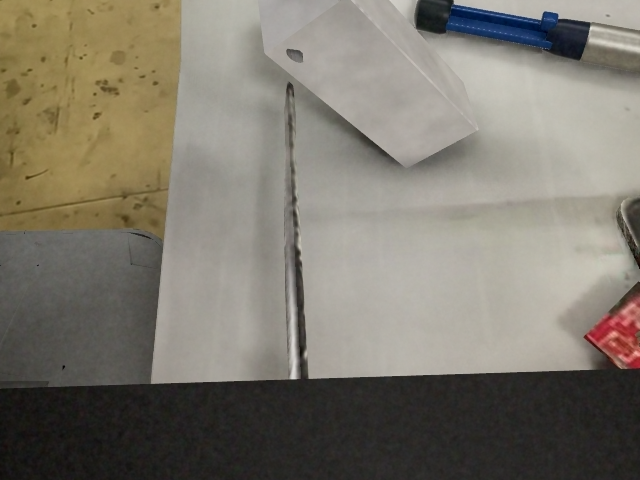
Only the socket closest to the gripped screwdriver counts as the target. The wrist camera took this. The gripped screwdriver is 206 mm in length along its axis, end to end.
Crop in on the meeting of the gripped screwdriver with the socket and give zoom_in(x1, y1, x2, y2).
zoom_in(230, 20, 350, 140)
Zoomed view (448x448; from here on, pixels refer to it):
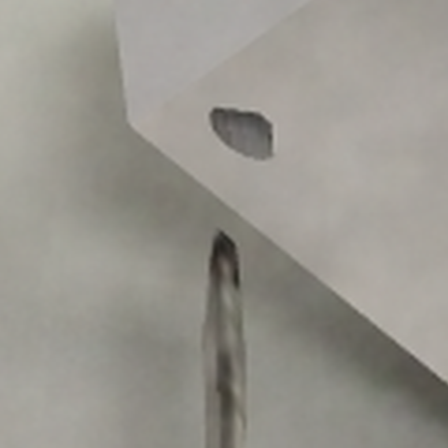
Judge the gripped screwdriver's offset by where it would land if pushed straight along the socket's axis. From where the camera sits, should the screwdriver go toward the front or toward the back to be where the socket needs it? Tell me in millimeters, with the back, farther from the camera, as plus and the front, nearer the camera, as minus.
-11.4 mm
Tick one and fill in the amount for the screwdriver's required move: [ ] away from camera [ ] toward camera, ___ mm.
Toward camera, 11.4 mm
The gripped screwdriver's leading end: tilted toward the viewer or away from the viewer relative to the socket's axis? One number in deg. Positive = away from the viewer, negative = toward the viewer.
2
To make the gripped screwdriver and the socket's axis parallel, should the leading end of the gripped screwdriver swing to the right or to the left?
Left
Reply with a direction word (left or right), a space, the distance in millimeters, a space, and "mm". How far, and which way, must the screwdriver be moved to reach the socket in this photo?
right 3.3 mm
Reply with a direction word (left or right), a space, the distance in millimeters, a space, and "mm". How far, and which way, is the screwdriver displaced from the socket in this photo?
left 3.3 mm
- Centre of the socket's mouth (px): (245, 131)
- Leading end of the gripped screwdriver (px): (223, 236)
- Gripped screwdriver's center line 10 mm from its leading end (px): (224, 317)
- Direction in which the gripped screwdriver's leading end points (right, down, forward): [-0.04, -0.84, 0.54]
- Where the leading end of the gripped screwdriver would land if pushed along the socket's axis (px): (222, 229)
